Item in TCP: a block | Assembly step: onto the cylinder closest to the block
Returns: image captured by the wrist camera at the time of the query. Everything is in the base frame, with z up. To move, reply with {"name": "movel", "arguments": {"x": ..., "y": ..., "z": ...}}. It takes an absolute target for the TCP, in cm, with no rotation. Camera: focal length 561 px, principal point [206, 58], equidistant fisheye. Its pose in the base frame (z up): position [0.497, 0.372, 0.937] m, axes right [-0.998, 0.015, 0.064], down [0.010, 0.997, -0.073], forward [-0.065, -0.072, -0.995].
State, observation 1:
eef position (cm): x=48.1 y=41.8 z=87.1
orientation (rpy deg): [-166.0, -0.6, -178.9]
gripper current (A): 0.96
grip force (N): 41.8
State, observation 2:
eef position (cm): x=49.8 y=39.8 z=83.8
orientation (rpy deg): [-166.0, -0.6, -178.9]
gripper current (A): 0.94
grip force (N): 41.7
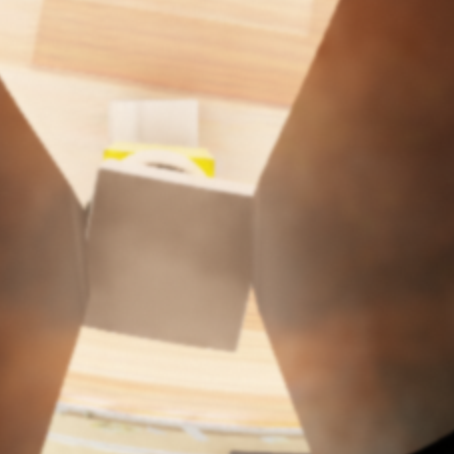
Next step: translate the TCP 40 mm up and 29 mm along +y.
{"name": "movel", "arguments": {"x": 49.8, "y": 42.7, "z": 87.8}}
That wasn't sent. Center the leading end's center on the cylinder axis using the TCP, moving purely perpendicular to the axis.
{"name": "movel", "arguments": {"x": 50.1, "y": 39.8, "z": 83.8}}
